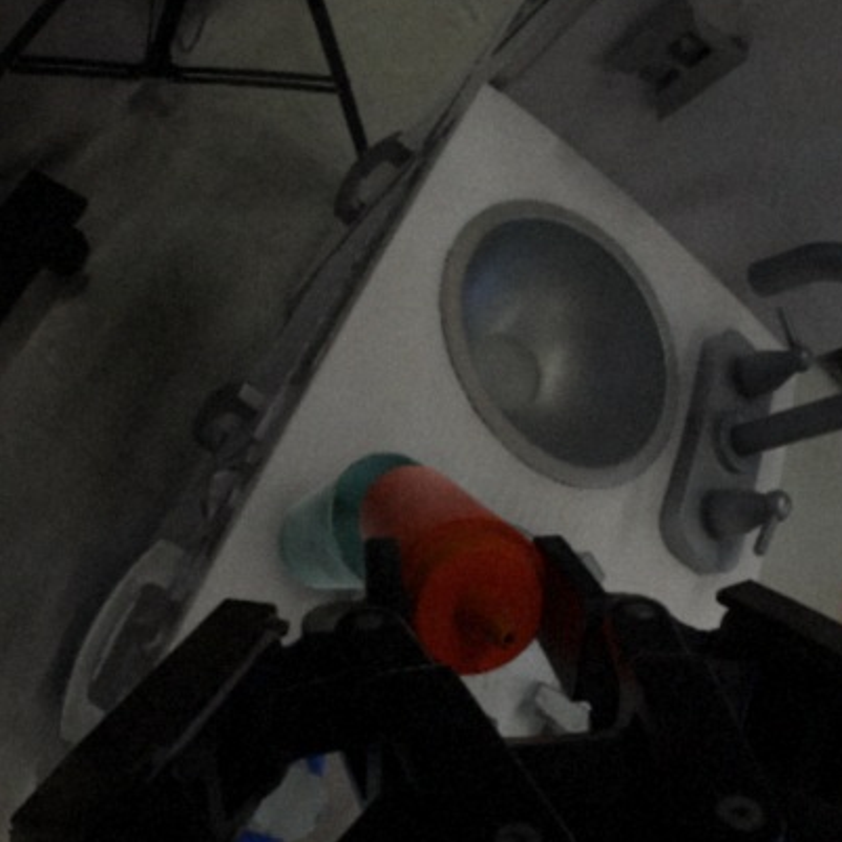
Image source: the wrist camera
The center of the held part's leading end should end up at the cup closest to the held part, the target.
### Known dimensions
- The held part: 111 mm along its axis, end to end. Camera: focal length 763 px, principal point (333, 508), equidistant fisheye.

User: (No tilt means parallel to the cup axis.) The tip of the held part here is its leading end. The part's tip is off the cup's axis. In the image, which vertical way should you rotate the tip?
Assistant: Down

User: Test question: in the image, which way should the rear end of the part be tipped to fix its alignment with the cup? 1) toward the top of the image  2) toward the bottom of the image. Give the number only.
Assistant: 1

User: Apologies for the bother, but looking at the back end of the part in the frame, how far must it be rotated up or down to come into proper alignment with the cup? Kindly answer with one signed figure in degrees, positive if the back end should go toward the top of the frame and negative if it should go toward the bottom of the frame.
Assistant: +14°

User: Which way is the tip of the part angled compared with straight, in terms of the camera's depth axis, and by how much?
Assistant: Away from the camera, 24°

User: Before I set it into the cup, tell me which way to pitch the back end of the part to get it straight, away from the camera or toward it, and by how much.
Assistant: Away from the camera by 24°

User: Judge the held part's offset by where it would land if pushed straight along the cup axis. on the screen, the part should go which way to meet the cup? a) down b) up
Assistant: b

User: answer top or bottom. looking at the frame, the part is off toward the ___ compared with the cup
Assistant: bottom

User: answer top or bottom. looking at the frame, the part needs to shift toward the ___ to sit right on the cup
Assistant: top

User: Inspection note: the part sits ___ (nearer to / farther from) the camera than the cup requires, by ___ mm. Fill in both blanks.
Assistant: Nearer to, 2.0 mm

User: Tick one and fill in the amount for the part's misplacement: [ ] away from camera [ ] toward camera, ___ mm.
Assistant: Toward camera, 2.0 mm

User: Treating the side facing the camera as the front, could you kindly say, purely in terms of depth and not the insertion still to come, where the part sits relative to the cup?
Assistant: In front of it
